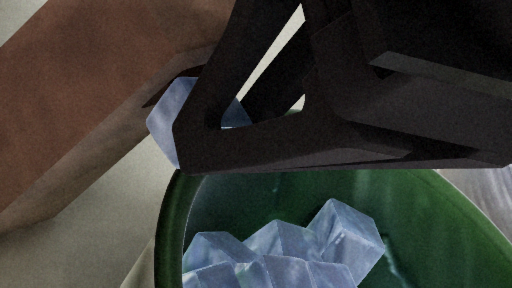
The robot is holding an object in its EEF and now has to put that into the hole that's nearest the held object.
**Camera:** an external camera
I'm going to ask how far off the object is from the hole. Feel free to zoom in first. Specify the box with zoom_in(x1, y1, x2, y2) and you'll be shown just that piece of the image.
zoom_in(80, 0, 280, 200)
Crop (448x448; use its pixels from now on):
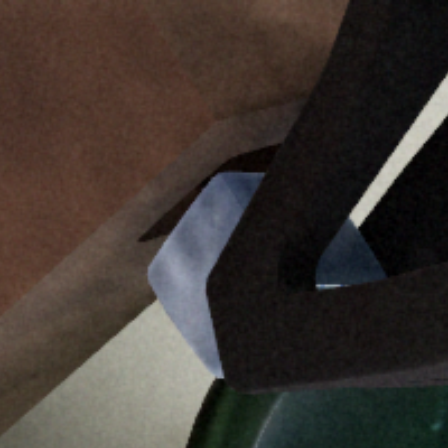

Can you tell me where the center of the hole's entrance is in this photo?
[228, 188]

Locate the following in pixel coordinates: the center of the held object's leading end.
[228, 218]

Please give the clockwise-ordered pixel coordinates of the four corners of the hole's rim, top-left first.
[129, 246], [229, 157], [326, 130], [227, 217]

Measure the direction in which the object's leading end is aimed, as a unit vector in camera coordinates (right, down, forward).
[-0.49, -0.75, 0.44]

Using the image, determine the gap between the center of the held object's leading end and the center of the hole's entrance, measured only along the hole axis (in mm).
3.6 mm

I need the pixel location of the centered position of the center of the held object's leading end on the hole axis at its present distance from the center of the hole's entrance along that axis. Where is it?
[244, 213]

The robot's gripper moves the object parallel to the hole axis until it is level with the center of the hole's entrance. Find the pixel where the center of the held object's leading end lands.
[212, 192]

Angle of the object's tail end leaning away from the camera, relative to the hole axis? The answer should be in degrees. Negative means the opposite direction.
-16

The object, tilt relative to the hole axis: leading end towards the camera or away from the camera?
away

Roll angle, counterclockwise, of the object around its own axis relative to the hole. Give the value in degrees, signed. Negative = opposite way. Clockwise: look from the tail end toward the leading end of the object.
-1

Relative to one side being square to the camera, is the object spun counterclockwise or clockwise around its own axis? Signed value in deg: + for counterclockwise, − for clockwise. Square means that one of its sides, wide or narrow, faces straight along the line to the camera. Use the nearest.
+35

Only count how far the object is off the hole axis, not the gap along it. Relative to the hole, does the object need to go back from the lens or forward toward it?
Back from the lens, 2.6 mm.
